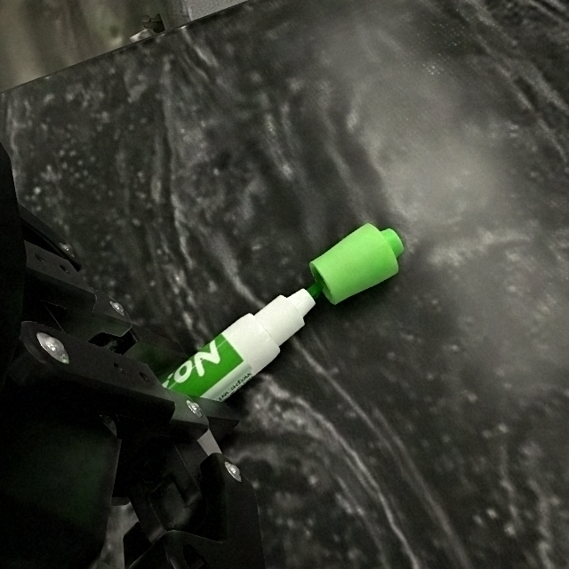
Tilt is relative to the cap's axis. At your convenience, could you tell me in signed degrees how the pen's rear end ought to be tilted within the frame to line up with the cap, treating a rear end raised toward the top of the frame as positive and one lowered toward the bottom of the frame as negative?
+8.3°
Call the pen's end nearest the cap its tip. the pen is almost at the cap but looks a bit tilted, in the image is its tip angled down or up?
its tip is angled up.
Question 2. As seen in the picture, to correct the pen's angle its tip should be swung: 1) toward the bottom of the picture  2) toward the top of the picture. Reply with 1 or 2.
1
